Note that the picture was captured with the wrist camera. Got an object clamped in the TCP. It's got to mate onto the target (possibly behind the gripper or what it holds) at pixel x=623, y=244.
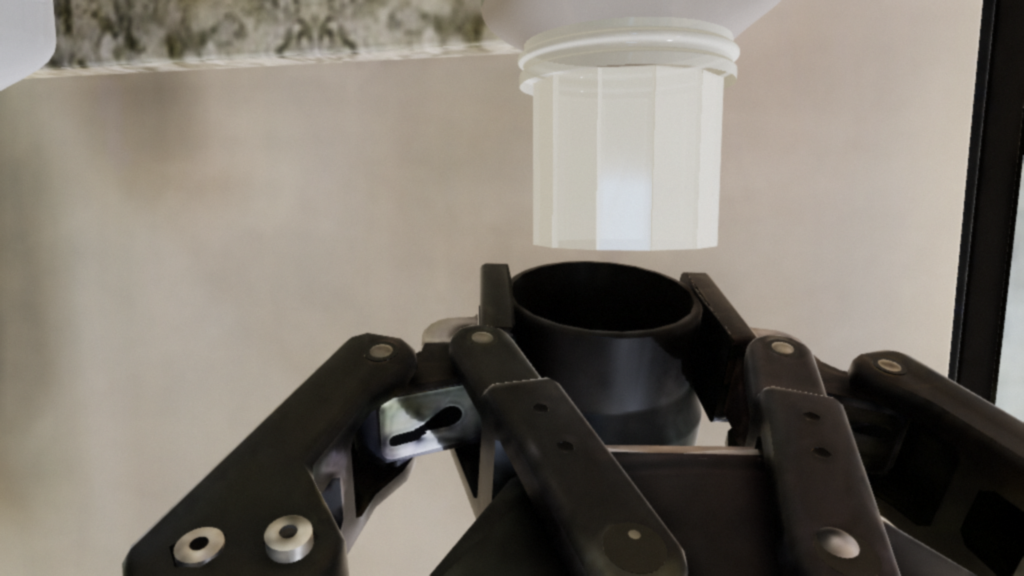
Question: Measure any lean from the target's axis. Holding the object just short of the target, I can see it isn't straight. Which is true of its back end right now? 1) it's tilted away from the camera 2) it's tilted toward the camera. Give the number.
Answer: 1
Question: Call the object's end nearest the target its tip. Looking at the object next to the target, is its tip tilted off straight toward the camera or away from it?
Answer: Its tip is tilted off toward the camera.
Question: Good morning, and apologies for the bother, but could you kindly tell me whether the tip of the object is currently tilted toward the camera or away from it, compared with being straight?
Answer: Toward
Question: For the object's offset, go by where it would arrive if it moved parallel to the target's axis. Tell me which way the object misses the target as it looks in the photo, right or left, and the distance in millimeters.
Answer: Left, 4.8 millimeters
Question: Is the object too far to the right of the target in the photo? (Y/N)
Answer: N
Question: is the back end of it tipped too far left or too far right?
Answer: left
